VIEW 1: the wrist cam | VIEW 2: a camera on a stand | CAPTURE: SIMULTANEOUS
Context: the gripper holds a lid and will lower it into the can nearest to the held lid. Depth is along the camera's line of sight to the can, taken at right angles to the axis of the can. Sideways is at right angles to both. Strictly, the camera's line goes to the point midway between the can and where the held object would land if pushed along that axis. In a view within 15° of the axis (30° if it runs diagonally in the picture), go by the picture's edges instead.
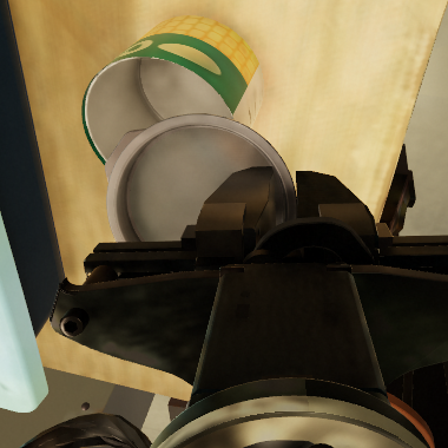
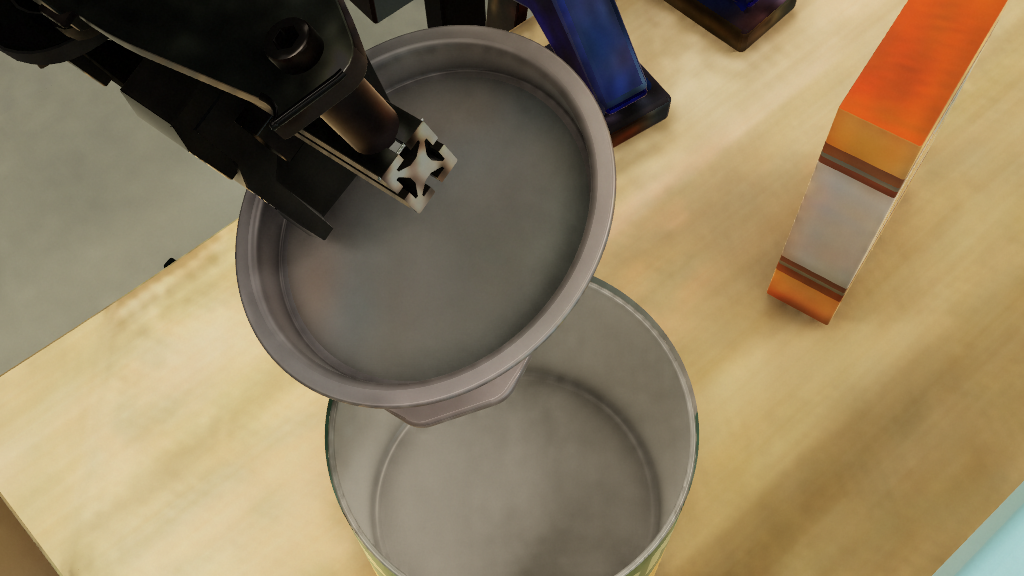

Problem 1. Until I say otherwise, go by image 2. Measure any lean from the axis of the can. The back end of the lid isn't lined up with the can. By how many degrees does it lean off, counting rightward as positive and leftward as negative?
-19.0°
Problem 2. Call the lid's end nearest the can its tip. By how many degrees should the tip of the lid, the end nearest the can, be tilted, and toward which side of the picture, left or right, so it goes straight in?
19.0° to the left
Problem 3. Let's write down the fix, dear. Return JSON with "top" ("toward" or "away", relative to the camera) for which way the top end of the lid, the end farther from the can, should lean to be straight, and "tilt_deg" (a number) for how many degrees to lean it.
{"top": "away", "tilt_deg": 5.6}
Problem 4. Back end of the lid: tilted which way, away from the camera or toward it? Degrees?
Toward the camera, 5.6°
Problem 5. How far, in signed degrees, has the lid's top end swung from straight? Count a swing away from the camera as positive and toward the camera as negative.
-5.6°
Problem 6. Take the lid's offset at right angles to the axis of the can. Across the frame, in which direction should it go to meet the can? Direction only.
right
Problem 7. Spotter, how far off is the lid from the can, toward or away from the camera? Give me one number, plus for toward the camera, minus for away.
-26.2 mm
